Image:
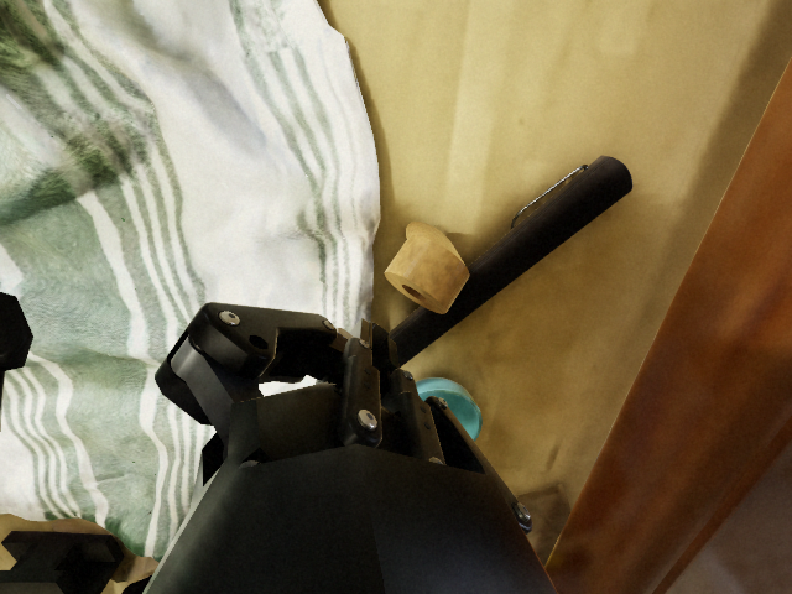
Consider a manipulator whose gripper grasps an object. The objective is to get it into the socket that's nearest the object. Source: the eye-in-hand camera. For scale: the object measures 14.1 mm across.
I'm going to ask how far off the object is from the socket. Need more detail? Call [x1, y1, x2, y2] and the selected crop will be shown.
[360, 240, 490, 370]
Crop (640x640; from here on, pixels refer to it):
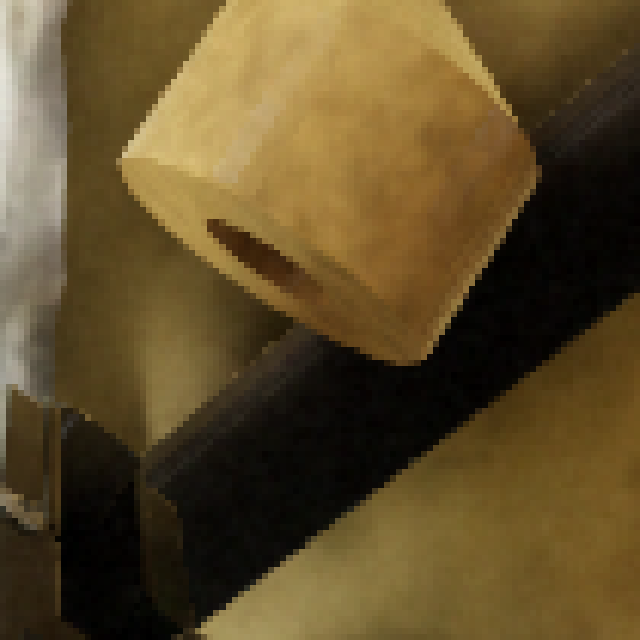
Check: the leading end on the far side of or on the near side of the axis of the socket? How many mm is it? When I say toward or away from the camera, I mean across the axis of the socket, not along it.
Can't tell exactly from this view: somewhere between 9.0 mm to the near side and 6.0 mm to the far side. A closer look or another angle would help.
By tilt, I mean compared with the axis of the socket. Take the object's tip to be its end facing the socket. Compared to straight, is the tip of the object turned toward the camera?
No
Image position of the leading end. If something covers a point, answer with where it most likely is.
[97, 428]
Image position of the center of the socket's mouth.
[268, 263]
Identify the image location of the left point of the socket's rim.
[205, 221]
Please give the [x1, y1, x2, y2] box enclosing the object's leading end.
[47, 393, 149, 463]
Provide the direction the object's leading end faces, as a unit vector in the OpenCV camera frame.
[0.54, -0.80, 0.27]
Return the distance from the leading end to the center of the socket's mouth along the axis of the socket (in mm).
28.3 mm
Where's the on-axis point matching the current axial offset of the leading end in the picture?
[138, 458]
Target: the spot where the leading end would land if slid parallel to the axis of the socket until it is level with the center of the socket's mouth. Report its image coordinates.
[230, 230]
